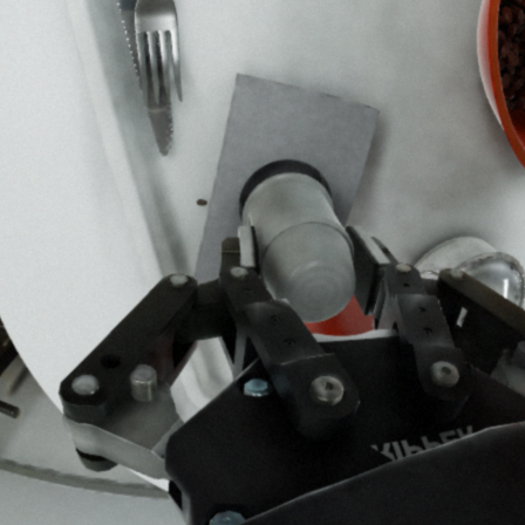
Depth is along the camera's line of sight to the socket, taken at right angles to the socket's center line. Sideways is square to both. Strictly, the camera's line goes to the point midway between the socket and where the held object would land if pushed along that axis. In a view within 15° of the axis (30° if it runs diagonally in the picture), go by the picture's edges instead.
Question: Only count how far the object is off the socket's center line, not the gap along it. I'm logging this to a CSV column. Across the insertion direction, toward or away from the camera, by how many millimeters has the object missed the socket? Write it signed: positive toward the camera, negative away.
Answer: -5
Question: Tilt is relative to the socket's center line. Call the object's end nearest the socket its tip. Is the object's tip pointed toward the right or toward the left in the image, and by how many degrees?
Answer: Toward the left, 2°
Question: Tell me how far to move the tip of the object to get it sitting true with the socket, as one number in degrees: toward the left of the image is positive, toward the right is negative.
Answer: -2°
